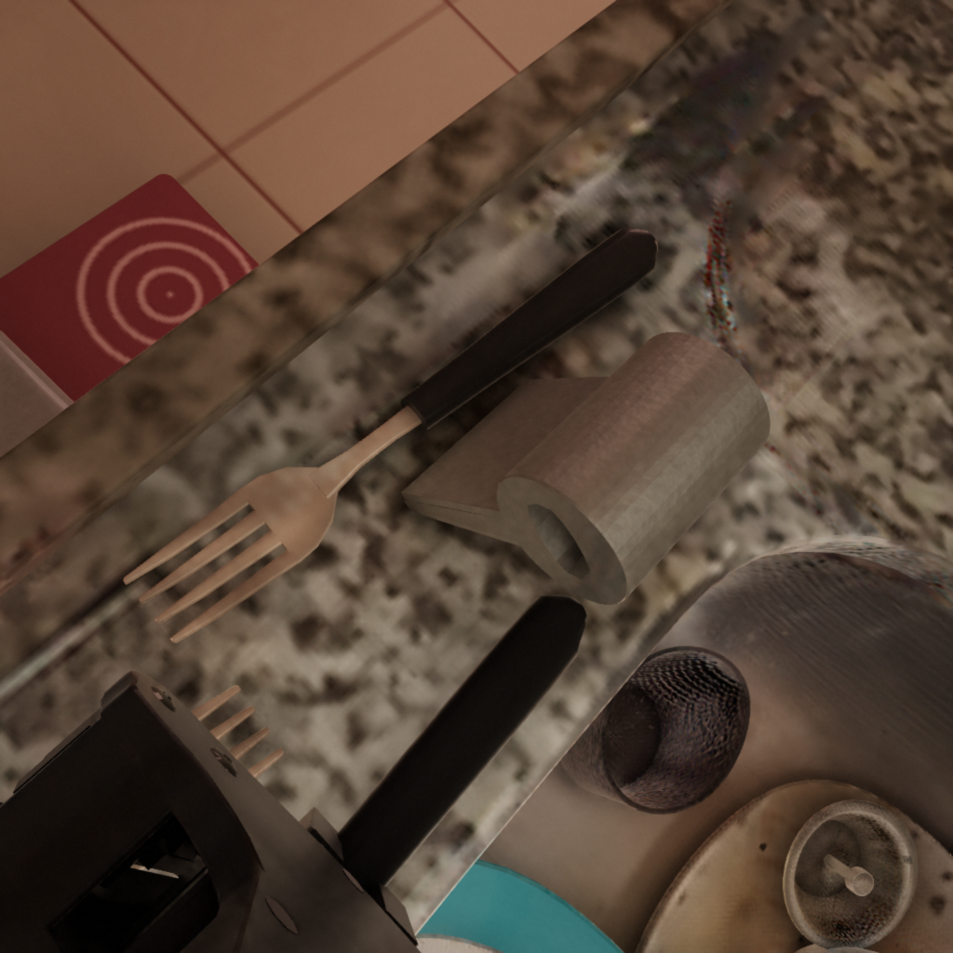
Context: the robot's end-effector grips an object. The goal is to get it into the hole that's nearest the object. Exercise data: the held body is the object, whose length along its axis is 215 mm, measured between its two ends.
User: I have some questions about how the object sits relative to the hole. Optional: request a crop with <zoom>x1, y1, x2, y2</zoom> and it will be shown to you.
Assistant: <zoom>260, 490, 650, 880</zoom>
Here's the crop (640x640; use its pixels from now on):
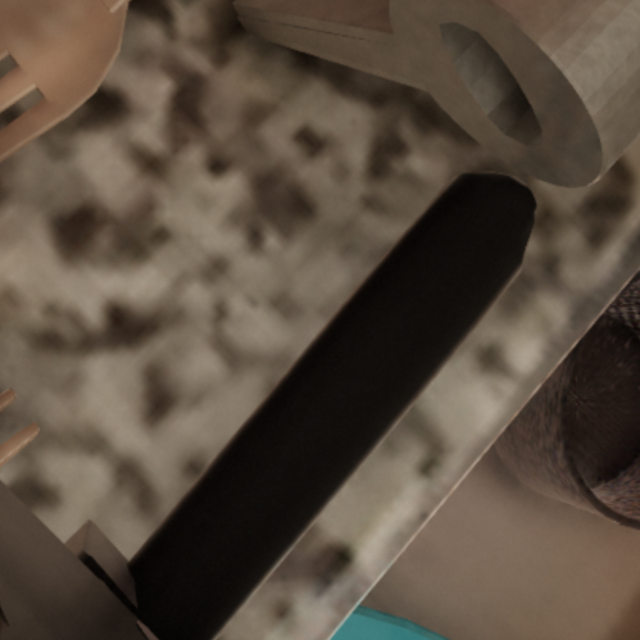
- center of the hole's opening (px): (491, 85)
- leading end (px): (511, 195)
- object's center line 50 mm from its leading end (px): (285, 466)
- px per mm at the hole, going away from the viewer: 3.1
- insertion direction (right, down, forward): [0.67, -0.63, 0.39]
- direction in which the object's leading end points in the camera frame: [0.58, -0.53, 0.62]
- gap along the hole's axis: 5 mm
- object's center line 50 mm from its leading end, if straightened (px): (250, 475)
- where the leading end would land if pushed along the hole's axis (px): (534, 170)

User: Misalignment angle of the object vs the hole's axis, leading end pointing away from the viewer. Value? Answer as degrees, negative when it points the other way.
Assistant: 15

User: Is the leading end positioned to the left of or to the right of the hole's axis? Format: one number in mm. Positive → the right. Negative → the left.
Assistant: 12

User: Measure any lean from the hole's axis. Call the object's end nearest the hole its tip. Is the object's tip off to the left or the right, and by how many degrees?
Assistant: The left, 2°

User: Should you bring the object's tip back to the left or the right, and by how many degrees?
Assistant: The right, 2°

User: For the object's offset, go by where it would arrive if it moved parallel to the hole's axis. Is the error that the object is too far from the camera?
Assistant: Yes
